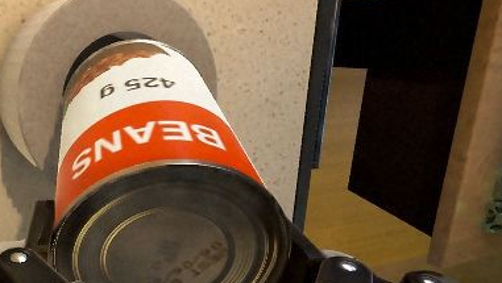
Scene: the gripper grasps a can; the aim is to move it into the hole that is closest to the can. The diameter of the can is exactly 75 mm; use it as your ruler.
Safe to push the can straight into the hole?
Not yet. Swing the can's tail end 23° toward the top of the picture and 15° away from the viewer, pivoting on its leading end. Shift the can 4 mm toward the top of the picture and 4 mm away from the viewer. Then push it straight in.
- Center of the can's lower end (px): [134, 110]
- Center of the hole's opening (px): [125, 101]
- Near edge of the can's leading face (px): [66, 86]
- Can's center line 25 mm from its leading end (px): [139, 133]
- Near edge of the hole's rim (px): [63, 85]
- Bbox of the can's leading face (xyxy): [62, 38, 206, 171]
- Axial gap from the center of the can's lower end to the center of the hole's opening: 22 mm
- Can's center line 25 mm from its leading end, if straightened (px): [158, 117]
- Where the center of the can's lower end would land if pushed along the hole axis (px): [117, 106]
